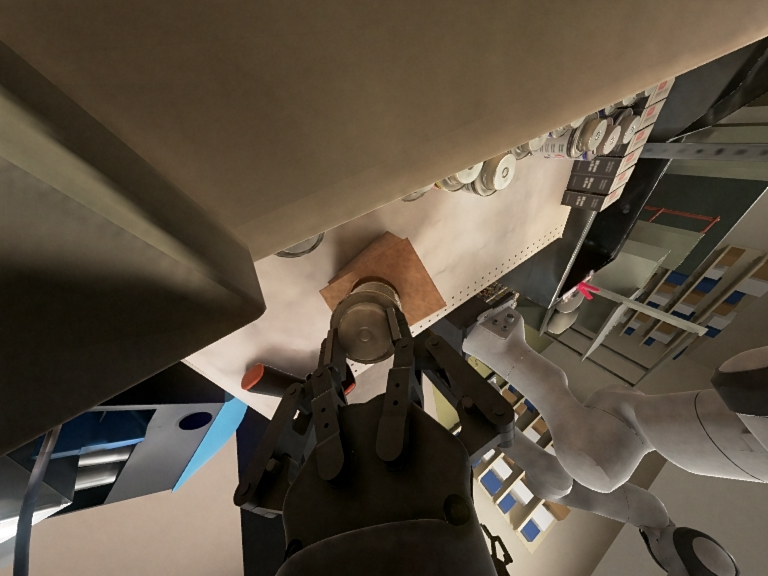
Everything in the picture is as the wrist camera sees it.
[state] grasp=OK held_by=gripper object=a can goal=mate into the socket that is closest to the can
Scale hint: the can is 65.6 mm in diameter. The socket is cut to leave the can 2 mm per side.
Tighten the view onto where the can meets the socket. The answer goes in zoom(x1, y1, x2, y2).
zoom(310, 260, 420, 370)
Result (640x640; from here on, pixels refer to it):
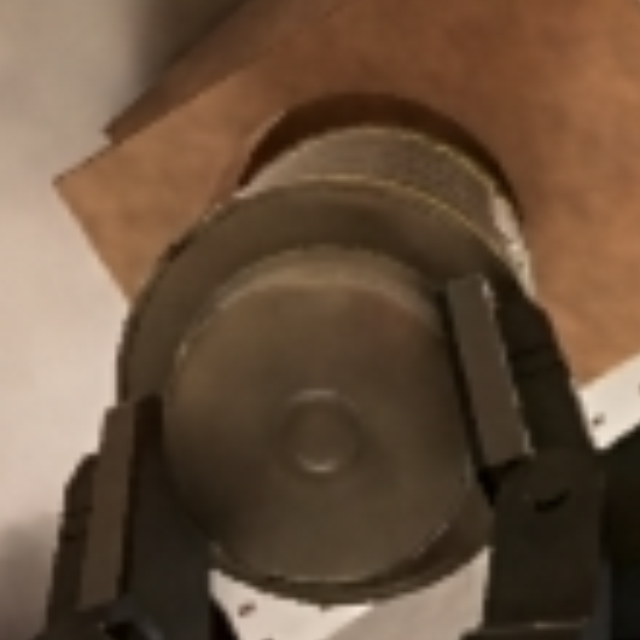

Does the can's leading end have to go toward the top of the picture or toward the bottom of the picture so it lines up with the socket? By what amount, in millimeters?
up, 4.3 mm

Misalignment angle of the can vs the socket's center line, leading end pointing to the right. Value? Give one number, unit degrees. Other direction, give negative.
-1

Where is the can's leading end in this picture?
(374, 281)

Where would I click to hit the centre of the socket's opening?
(363, 256)

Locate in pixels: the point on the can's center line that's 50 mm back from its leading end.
(351, 344)

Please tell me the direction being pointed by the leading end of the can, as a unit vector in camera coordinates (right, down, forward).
[0.04, -0.13, 0.99]

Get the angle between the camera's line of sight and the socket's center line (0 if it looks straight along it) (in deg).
13°

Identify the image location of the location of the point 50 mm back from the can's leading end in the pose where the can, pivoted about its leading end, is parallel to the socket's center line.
(349, 346)

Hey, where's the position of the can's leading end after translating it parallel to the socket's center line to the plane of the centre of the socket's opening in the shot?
(376, 276)
